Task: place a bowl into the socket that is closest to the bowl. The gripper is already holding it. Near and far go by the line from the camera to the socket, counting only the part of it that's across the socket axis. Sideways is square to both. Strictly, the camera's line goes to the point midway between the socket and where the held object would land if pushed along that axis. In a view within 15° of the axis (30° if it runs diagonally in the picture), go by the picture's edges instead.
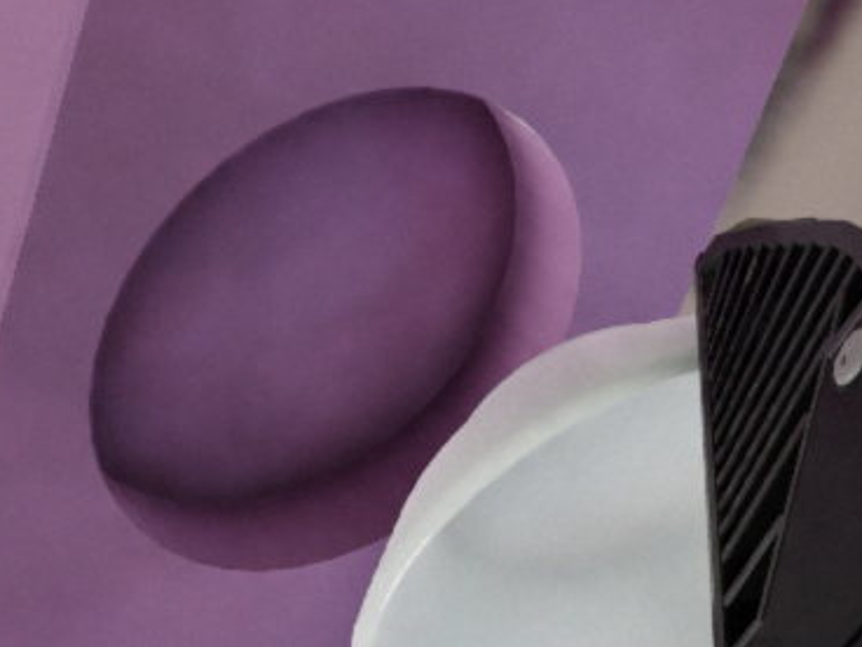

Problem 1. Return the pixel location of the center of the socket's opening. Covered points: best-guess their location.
(358, 341)
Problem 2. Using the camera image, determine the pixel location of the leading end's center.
(592, 439)
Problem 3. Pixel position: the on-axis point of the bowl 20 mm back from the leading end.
(662, 567)
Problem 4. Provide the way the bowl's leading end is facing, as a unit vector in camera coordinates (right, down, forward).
[-0.40, -0.62, 0.67]
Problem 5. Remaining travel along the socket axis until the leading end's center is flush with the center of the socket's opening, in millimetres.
18.9 mm
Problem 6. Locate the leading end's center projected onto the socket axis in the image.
(446, 428)
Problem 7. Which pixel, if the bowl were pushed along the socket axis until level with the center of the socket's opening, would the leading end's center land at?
(502, 358)
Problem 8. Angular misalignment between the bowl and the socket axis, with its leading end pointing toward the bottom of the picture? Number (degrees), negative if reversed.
-15
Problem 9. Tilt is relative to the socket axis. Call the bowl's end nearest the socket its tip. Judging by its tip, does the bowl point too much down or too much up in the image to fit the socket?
up
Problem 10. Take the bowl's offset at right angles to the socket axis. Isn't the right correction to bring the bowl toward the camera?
Yes
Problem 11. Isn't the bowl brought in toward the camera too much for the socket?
No
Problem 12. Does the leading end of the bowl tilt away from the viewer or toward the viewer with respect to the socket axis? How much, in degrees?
Away, 1 degree
